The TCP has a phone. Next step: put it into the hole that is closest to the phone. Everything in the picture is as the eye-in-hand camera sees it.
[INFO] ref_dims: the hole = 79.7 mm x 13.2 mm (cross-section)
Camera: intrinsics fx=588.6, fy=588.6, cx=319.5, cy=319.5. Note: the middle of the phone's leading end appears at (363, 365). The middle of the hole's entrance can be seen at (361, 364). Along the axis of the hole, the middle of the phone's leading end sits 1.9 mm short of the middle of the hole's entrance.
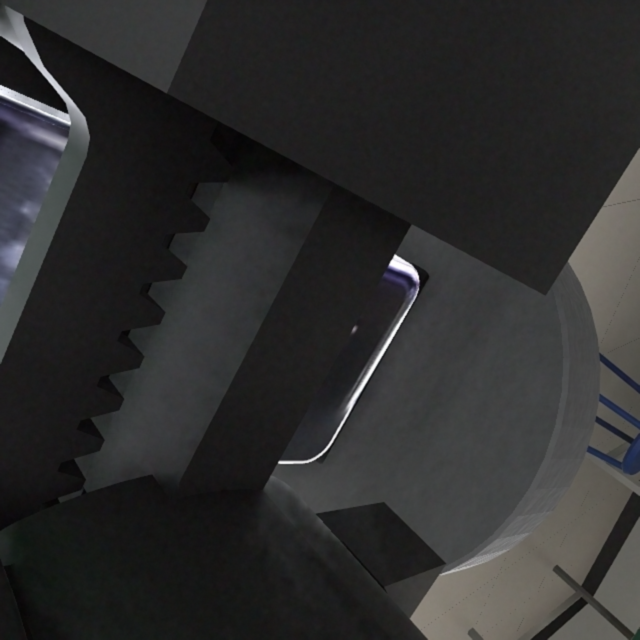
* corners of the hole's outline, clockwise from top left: (404, 257), (431, 274), (321, 466), (300, 443)
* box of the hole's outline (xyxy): [300, 257, 431, 466]
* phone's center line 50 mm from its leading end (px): (255, 344)
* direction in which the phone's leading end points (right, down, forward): [0.68, 0.17, 0.71]
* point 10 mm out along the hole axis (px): (343, 360)
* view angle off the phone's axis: 39.3°
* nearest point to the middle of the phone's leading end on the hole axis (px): (358, 363)
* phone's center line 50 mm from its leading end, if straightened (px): (256, 344)
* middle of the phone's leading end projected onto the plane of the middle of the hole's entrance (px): (366, 365)
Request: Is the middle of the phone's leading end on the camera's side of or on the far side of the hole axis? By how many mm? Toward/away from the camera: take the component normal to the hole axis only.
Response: camera's side, 2.3 mm
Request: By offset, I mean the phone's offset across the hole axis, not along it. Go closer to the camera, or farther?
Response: Farther.
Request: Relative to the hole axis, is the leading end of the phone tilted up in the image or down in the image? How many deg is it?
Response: 0.0°
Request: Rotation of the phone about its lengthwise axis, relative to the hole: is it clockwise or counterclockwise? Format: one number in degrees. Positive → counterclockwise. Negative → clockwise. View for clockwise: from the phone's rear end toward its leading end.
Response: -0.2
